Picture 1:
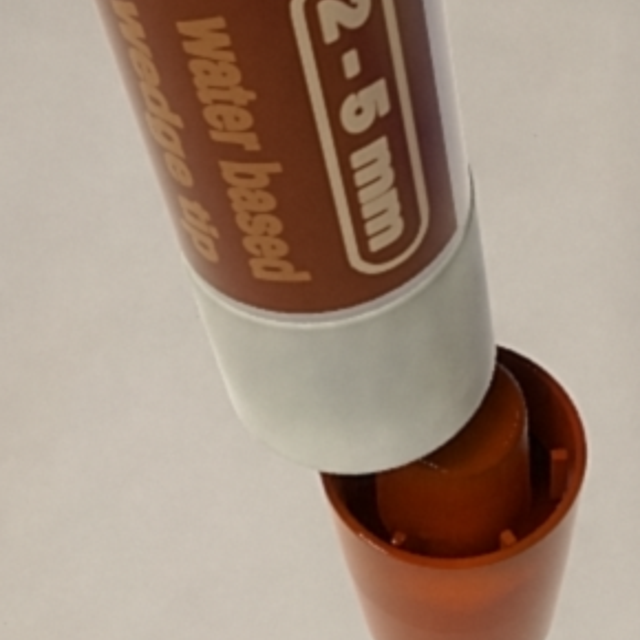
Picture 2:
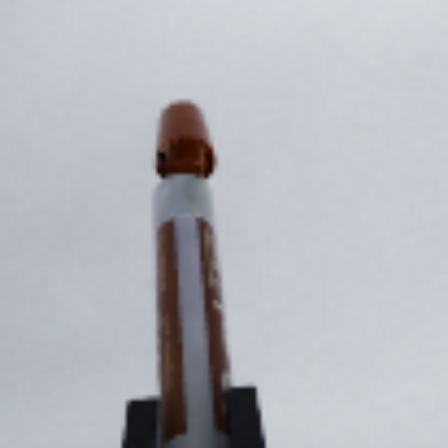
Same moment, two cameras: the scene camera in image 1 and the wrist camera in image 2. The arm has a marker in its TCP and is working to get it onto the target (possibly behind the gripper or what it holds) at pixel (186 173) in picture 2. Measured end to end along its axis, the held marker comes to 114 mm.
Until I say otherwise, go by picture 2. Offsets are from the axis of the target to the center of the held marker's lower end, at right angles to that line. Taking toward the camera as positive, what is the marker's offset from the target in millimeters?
-5.6 mm

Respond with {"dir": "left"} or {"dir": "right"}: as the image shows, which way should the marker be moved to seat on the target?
{"dir": "right"}

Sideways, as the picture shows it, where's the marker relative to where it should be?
Too far left

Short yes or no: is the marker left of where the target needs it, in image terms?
Yes

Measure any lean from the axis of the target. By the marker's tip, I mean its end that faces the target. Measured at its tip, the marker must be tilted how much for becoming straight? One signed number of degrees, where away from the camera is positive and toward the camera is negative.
+4°

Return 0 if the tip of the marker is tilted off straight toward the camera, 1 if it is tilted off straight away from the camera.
0

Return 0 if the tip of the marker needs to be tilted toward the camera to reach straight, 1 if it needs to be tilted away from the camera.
1
